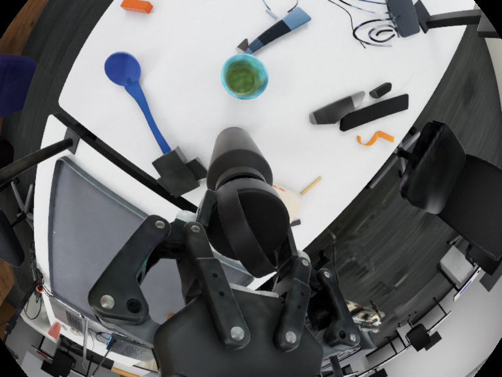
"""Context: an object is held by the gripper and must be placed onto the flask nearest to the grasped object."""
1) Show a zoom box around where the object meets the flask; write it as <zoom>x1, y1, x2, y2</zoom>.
<zoom>140, 120, 330, 310</zoom>
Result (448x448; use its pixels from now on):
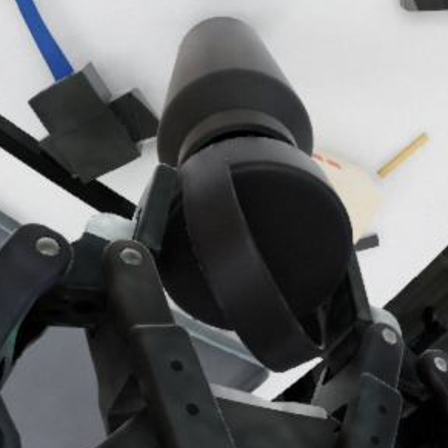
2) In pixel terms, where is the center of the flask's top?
(242, 184)
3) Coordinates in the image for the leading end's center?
(248, 221)
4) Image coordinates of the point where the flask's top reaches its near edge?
(231, 123)
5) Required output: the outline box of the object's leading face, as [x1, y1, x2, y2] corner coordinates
[158, 135, 335, 292]
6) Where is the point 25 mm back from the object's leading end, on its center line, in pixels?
(256, 262)
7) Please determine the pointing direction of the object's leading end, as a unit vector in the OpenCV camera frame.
[-0.12, -0.37, 0.92]
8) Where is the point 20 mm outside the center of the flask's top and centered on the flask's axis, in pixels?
(246, 210)
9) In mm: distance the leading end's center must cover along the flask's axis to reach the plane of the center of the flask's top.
31.0 mm
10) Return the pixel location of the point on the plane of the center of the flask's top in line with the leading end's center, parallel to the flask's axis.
(241, 179)
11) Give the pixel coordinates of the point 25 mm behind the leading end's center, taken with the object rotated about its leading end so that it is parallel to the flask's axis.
(256, 266)
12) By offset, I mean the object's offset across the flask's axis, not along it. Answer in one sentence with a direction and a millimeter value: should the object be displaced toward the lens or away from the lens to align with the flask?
It should be displaced 2.6 mm away from the lens.
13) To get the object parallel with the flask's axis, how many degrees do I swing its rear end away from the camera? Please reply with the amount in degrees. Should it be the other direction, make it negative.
3
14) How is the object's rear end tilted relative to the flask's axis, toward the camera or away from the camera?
toward
